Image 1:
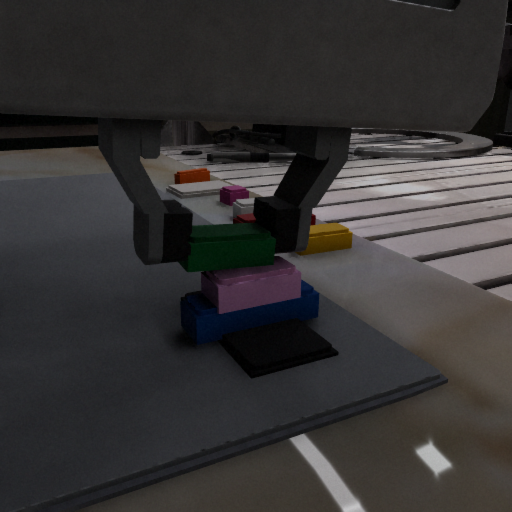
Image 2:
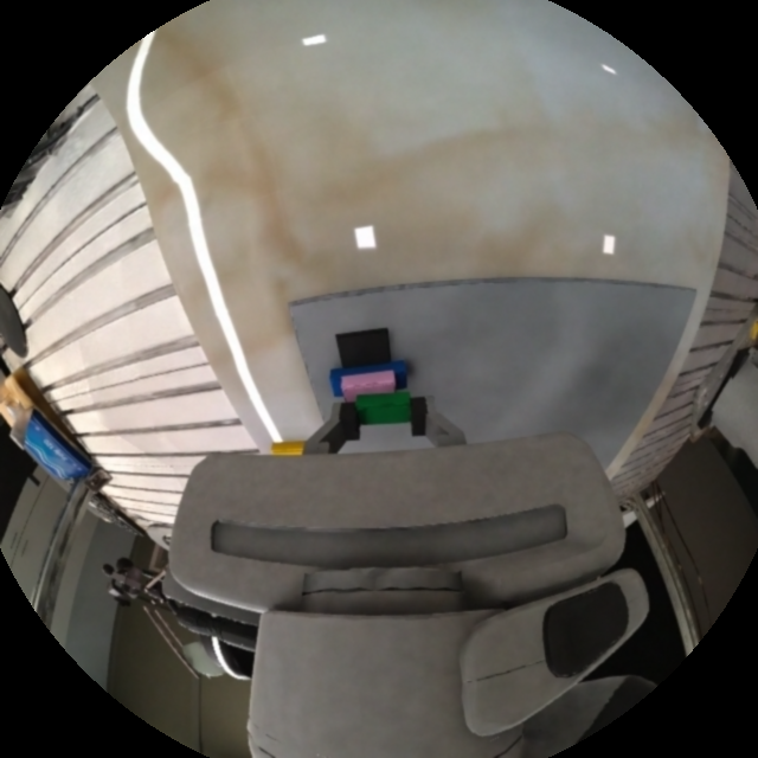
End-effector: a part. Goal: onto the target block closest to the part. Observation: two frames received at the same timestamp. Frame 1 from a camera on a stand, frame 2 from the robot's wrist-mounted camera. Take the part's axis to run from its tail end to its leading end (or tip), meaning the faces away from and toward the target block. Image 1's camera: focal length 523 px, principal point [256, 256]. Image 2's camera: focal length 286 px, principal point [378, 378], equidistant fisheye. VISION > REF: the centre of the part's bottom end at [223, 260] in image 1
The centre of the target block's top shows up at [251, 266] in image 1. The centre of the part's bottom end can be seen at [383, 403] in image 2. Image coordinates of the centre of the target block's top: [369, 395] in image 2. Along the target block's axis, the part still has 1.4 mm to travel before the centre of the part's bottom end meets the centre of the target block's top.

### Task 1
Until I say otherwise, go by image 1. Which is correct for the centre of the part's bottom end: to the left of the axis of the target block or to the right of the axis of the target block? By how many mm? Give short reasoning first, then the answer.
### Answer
Leading end at [223, 260], target block at [251, 266]
Gap along the axis ≈ 1.4 mm
Pushed straight on, it lands at [223, 264]
Its miss has a component of 27.6 px to the left
Scale that way ≈ 2.83 px/mm
Offset = 27.6 / 2.83 = 9.8 mm
Answer: Left, 9.8 mm

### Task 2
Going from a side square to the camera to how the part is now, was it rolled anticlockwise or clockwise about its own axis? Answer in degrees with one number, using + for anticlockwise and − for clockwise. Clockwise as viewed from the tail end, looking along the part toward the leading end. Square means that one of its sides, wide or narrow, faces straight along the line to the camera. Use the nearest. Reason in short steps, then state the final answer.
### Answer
Across its leading end, its midline runs from [180, 264] to [264, 257]
Square to the camera, that would run from [178, 258] to [268, 263]
So it's rolled about 23° anticlockwise
Answer: 23

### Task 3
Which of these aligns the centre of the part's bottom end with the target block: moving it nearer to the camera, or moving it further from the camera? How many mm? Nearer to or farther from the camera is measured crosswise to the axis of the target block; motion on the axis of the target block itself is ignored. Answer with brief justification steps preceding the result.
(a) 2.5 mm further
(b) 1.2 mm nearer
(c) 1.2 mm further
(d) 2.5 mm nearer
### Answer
Image 1: leading end at [223, 260], target block at [251, 266]
Image 2: leading end at [383, 403], target block at [369, 395]
Let g be the gap along the axis, d the offset away from image 1's camera, and s the offset to the right in image 1
s ≈ -9.7 mm
In image 1 it looks 2.1 mm out along the axis: 0.94 g + 0.35 d + 0.01 s = 2.1
In image 2 it looks 5.2 mm out along the axis: 0.66 g + 0.7 d - 0.26 s = 5.2
Solving: g = 1.4 mm, d = 2.5 mm
Answer: d

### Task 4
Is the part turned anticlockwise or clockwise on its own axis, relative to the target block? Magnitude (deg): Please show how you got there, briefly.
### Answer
Across its leading end, its midline runs from [180, 264] to [264, 257]
Matched to the target block, that would run from [180, 264] to [263, 257]
So it's rolled about 2° clockwise
Answer: Clockwise, 2°

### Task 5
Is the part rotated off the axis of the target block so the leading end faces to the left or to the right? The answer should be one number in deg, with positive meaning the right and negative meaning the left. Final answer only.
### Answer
-4

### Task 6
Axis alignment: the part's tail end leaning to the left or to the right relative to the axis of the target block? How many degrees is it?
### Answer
Right, 4°
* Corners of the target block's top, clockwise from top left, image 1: [204, 266], [278, 254], [298, 266], [220, 280]
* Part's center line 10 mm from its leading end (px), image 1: [225, 233]
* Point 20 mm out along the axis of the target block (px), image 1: [251, 211]
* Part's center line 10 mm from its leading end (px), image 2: [384, 414]
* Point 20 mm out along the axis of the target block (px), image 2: [371, 419]
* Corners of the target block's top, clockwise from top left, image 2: [343, 389], [393, 383], [395, 401], [347, 406]
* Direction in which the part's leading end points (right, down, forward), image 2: [0.00, -0.61, 0.80]
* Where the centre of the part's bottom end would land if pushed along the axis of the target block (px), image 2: [383, 401]

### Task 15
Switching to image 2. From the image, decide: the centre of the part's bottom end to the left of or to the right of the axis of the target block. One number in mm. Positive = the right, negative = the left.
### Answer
8.1

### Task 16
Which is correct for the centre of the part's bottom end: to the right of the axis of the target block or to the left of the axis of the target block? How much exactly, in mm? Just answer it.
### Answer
Right, 8.1 mm

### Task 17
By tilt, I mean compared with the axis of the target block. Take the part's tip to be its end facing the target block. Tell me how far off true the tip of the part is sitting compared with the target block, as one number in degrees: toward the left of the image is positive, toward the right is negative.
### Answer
-4°
